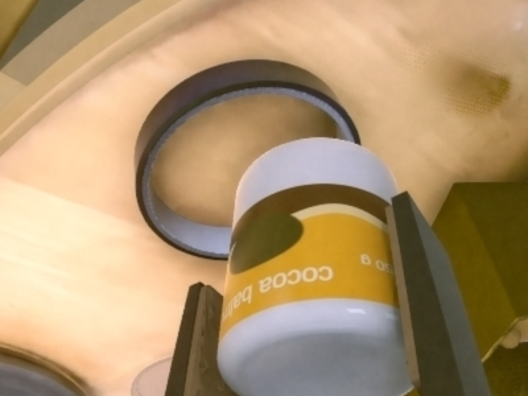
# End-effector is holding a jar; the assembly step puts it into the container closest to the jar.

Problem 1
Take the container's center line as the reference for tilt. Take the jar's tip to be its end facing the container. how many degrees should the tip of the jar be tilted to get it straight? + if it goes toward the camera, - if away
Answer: +4°
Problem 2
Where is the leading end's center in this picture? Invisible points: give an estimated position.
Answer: (317, 201)
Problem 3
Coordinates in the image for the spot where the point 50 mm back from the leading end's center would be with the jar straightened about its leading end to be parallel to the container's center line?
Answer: (378, 335)
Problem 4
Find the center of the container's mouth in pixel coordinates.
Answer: (252, 183)
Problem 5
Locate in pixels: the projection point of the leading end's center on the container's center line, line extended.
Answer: (267, 228)
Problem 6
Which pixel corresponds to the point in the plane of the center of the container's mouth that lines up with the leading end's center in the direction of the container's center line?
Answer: (298, 158)
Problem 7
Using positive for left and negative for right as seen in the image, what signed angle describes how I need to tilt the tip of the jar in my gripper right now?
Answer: 15°
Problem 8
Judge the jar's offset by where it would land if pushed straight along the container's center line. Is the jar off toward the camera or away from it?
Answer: toward
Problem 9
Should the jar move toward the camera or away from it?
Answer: away
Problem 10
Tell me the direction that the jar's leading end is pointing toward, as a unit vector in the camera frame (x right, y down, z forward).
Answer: [-0.04, -0.68, 0.73]
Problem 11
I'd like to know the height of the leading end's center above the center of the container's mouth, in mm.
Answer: 21.4 mm
